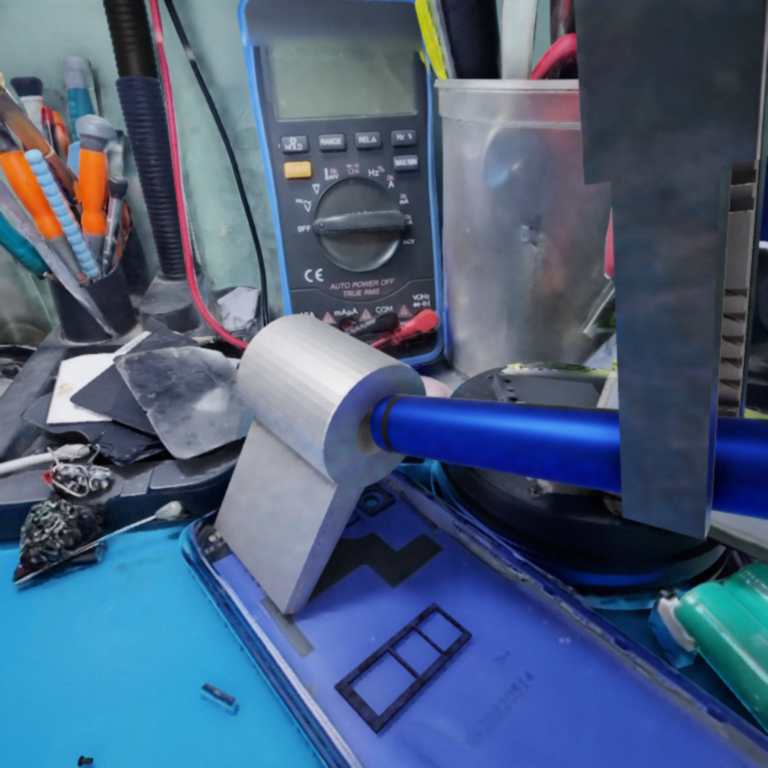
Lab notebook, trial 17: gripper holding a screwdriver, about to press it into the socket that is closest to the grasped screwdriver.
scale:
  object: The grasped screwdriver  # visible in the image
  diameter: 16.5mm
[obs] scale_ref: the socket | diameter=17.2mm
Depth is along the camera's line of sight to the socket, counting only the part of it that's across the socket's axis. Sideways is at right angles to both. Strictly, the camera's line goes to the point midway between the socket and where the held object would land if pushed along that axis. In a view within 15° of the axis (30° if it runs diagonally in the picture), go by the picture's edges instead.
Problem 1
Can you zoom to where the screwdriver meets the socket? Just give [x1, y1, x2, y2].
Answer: [290, 300, 590, 600]
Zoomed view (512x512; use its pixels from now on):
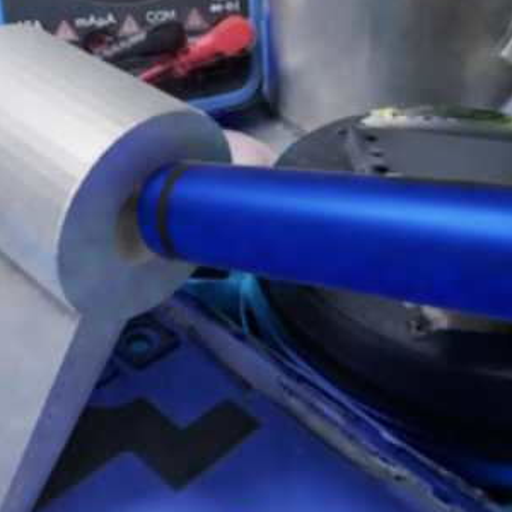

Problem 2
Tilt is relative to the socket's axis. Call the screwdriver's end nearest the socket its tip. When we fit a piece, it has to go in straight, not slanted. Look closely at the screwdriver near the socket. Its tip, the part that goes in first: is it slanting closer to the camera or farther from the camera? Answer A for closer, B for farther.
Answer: B

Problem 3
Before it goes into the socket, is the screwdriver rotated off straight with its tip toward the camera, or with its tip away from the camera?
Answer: It's rotated with its tip away from the camera.

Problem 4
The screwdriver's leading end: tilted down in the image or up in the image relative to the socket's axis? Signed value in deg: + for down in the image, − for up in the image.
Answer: 18

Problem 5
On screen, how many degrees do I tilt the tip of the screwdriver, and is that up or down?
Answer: 18°, up

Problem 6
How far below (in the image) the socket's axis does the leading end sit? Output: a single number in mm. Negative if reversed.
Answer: -2.7

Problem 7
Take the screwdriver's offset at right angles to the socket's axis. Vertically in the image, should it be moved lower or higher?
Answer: Lower
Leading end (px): (165, 208)
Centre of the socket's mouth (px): (152, 219)
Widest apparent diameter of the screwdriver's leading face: 97 px
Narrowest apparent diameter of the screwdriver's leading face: 66 px
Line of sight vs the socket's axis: 52°
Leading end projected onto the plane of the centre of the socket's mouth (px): (156, 203)
